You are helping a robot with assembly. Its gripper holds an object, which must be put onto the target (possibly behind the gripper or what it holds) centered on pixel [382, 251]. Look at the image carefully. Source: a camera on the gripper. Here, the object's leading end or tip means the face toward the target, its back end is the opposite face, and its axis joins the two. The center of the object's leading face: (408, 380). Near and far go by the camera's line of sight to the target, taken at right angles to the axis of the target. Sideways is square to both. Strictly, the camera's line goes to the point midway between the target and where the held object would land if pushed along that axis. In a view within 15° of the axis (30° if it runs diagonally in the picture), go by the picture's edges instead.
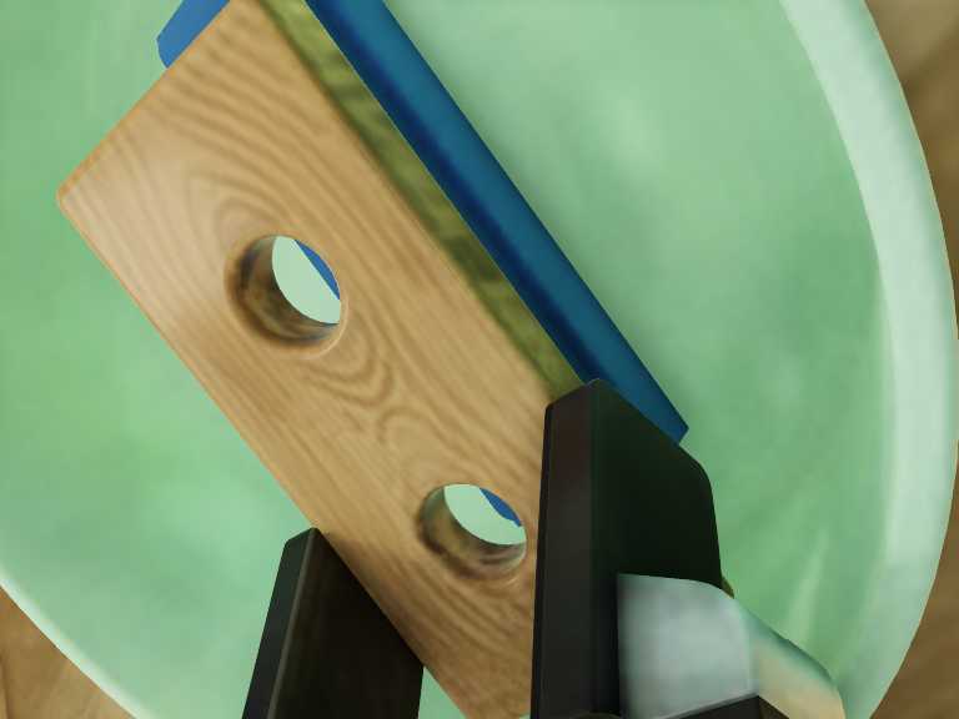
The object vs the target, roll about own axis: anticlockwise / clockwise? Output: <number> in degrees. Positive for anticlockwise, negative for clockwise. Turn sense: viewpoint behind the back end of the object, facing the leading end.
-2
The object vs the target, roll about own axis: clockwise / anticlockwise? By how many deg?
clockwise, 2°
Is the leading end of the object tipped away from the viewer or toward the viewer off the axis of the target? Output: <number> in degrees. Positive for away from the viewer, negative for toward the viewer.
8
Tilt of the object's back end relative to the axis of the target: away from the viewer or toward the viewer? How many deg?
toward, 8°
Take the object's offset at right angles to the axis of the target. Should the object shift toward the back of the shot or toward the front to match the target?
Toward the back
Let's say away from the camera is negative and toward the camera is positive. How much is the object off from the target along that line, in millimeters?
+7.3 mm
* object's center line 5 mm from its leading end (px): (391, 398)
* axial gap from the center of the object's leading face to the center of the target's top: 19.1 mm
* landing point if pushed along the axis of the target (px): (480, 320)
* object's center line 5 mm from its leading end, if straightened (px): (386, 398)
